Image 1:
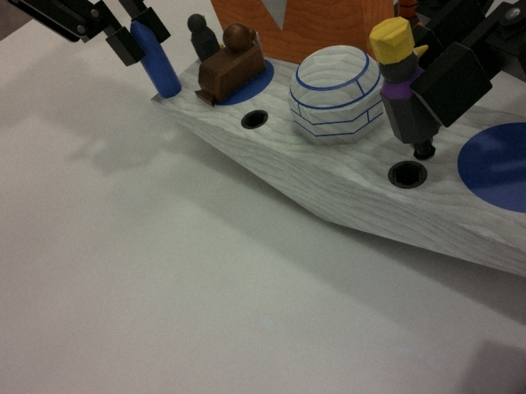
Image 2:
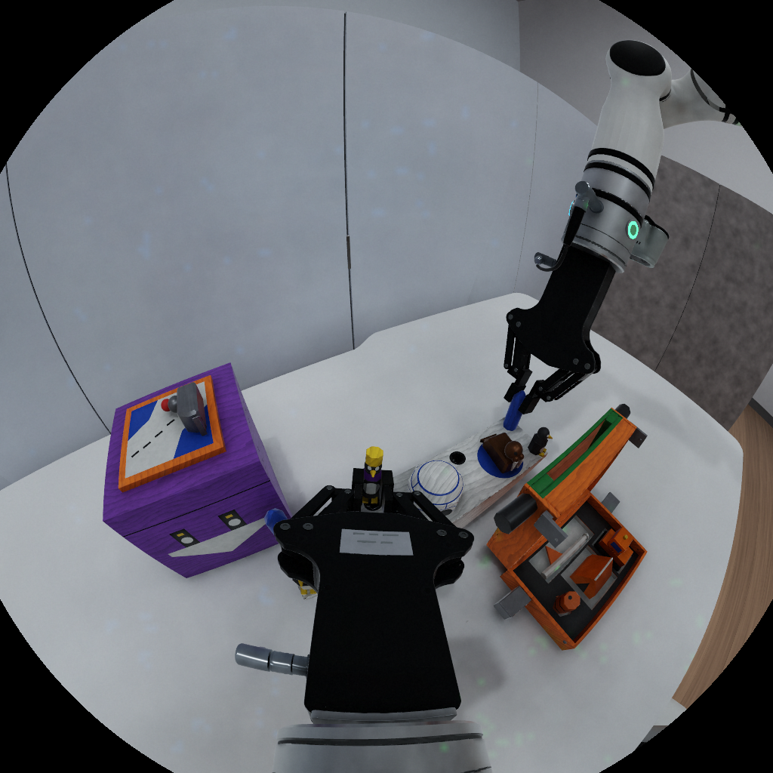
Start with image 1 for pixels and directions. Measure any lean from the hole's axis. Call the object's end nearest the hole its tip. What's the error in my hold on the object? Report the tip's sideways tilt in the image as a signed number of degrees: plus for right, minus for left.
11°

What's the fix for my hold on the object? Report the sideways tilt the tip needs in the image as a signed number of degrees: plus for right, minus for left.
-11°

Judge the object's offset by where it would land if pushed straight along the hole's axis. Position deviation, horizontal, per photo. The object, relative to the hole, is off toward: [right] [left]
Right
